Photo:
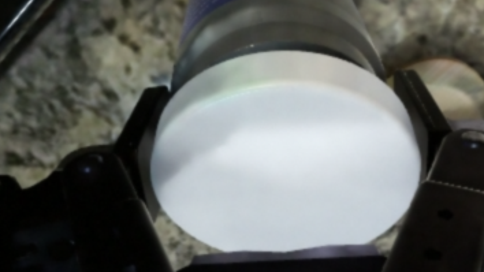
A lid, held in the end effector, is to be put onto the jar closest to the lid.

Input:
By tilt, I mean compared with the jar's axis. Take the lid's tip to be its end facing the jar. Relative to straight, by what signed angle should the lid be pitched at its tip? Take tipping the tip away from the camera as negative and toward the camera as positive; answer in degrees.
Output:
-7.8°

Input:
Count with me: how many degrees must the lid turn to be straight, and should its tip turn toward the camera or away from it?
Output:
7.8 degrees, away from the camera.

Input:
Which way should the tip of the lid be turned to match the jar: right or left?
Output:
Left

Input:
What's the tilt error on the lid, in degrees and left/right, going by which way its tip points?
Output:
3.2° right

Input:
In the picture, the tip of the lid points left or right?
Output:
right
